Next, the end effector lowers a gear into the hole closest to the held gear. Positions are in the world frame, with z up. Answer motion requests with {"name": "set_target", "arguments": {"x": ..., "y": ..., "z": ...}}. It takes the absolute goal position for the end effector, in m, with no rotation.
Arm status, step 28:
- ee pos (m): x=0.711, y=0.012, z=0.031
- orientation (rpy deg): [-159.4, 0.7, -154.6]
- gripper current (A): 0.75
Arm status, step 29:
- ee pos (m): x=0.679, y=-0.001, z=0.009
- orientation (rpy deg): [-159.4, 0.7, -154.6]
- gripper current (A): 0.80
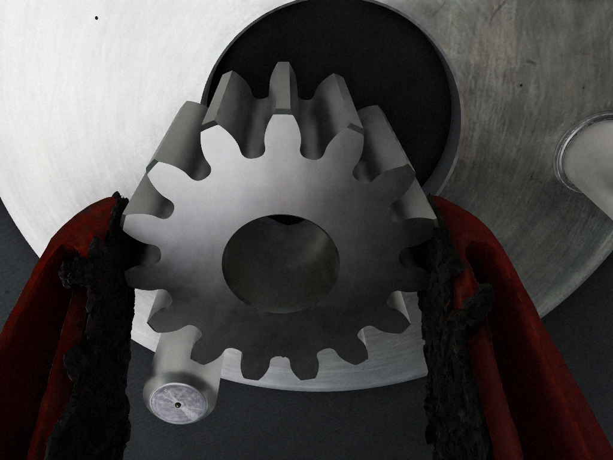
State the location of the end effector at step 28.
x=0.711, y=0.012, z=0.031
